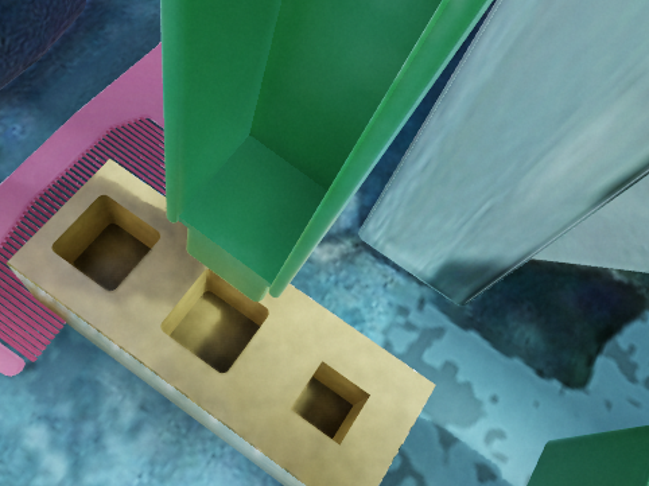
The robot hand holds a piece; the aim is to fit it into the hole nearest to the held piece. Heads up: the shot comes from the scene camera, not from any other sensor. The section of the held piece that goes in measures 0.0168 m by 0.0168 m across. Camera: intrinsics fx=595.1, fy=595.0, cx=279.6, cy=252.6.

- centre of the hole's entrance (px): (215, 319)
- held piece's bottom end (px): (247, 244)
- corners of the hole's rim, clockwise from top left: (207, 266), (271, 311), (224, 376), (157, 327)
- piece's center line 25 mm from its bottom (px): (267, 189)
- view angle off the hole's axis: 16°
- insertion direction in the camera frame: [-0.12, 0.38, 0.92]
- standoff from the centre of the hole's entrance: 23.1 mm
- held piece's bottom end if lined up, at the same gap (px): (218, 283)
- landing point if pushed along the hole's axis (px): (239, 285)
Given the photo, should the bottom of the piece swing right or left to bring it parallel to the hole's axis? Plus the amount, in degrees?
3° right
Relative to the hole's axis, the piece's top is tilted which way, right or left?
right
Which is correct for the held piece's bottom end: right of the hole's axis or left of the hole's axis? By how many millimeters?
4.2 mm right
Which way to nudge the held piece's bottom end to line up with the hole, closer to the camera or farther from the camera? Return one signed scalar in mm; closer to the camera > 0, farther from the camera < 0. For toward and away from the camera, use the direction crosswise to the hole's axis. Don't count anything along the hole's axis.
8.3
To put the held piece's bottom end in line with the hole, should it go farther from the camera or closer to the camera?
closer
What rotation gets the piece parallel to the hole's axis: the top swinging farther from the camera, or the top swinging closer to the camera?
farther
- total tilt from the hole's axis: 5°
